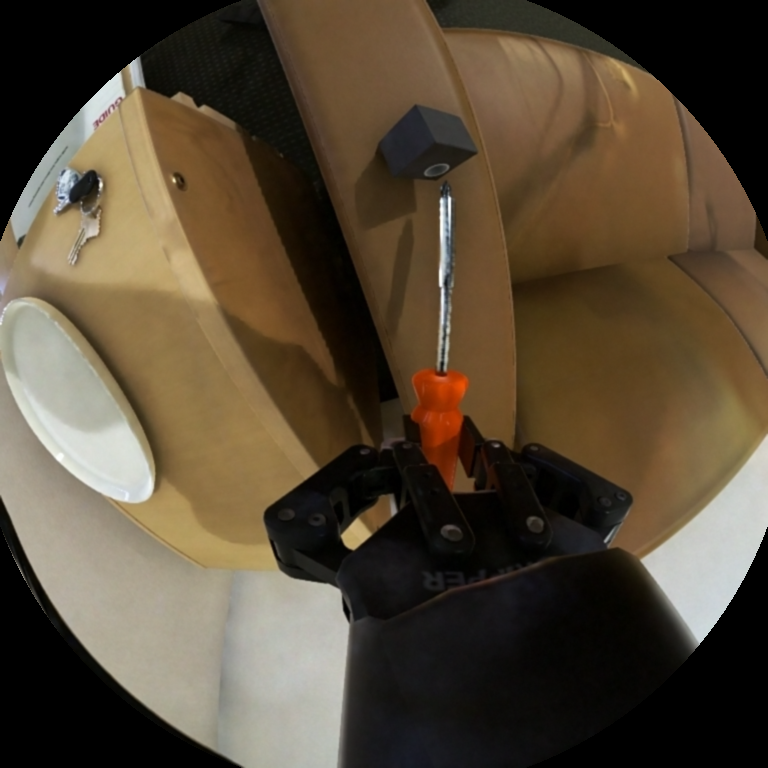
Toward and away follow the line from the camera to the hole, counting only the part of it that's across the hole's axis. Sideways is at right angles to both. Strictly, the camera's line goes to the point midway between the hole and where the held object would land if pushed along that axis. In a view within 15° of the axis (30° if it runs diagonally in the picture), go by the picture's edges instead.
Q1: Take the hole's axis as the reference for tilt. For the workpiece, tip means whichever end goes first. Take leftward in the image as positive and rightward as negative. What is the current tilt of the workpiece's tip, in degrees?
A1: -20°
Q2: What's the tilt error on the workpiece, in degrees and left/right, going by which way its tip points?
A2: 20° right
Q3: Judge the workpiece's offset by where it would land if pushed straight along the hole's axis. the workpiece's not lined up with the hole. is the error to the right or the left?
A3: to the right
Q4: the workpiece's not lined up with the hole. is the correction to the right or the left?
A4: to the left
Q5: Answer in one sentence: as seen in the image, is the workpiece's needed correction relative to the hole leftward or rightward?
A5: Its needed correction is leftward.
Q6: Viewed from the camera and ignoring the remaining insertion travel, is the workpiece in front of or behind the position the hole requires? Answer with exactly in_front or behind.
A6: behind
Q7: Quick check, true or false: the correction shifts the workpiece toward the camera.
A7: True
